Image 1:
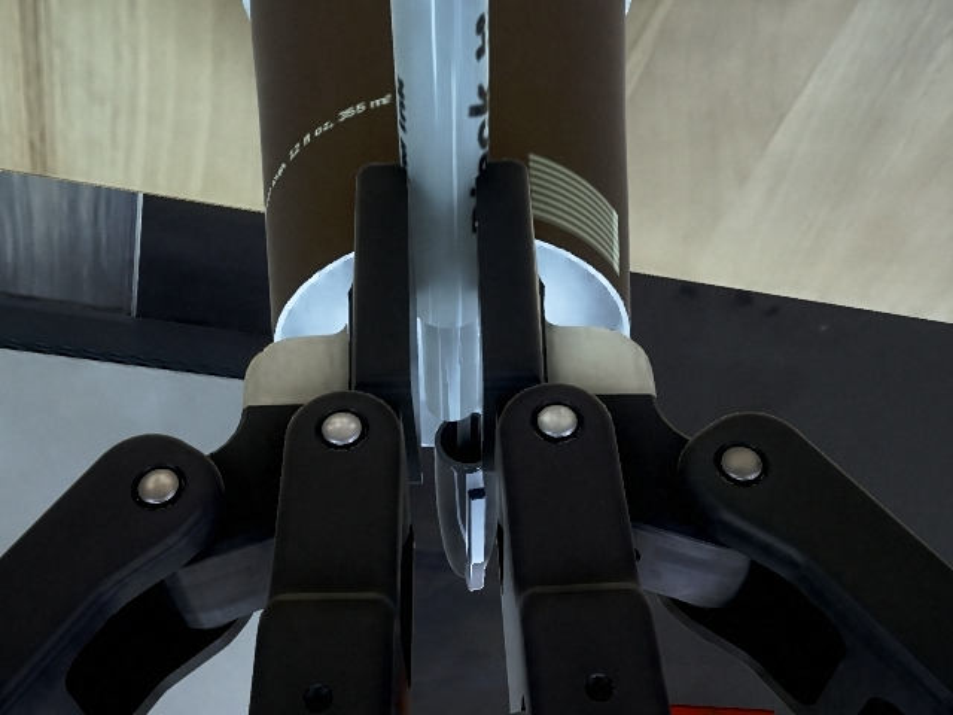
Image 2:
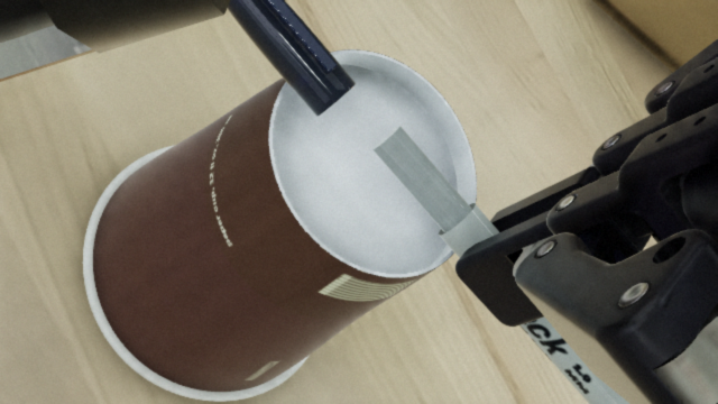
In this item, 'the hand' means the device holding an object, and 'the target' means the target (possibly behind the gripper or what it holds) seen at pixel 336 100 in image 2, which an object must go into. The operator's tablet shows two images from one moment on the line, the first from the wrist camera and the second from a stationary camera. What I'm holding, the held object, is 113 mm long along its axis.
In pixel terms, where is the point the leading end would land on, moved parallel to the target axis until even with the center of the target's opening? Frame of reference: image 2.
(346, 91)
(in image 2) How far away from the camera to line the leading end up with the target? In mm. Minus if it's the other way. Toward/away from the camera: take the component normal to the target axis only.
-0.7
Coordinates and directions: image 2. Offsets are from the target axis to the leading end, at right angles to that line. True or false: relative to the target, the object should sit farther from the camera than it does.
False
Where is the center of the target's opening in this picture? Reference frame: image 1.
(468, 439)
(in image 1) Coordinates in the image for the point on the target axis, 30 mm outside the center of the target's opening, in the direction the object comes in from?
(468, 335)
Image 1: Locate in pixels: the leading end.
(451, 399)
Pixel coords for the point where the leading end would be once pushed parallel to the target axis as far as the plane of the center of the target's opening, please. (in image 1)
(452, 446)
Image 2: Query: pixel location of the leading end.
(386, 137)
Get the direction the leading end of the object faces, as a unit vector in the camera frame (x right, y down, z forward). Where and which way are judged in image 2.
[-0.66, -0.75, -0.12]
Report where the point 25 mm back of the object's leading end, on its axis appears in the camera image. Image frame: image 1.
(448, 304)
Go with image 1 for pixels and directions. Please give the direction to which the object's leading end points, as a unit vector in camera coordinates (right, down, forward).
[0.00, 0.60, 0.80]
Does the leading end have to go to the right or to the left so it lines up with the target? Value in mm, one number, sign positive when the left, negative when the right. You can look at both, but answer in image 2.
3.2
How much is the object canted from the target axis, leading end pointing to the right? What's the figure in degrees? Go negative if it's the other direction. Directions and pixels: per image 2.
0
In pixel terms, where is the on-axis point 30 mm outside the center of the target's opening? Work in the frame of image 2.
(416, 193)
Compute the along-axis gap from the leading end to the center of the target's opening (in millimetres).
14.7
